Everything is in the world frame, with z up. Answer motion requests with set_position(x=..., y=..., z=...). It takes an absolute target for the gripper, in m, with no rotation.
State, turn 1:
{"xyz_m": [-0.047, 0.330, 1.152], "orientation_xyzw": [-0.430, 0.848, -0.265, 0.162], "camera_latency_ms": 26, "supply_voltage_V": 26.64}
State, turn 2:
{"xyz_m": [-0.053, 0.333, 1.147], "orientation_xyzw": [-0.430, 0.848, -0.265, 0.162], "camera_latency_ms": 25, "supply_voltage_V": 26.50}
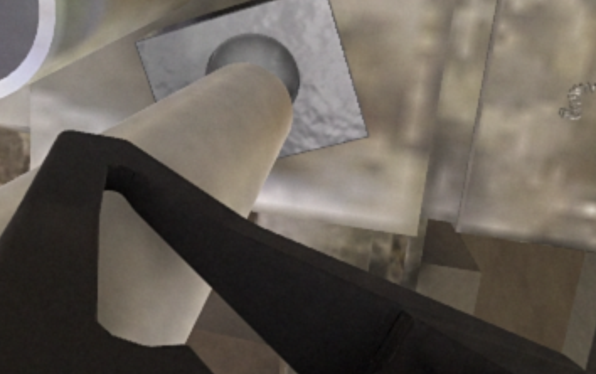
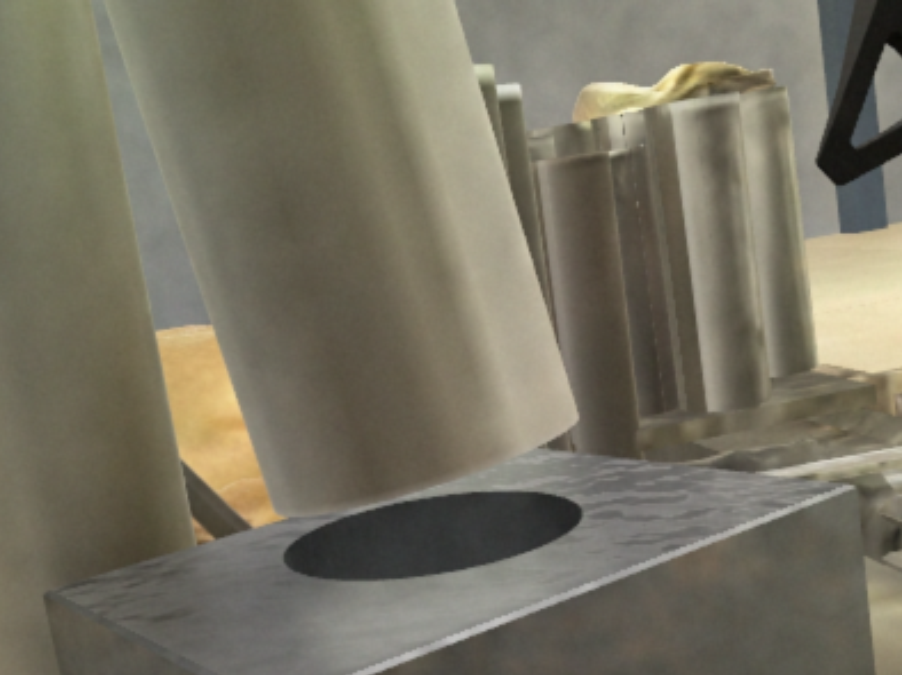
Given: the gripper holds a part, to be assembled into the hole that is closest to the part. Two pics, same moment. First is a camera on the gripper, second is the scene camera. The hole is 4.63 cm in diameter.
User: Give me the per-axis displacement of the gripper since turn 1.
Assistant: [-0.006, 0.003, -0.005]
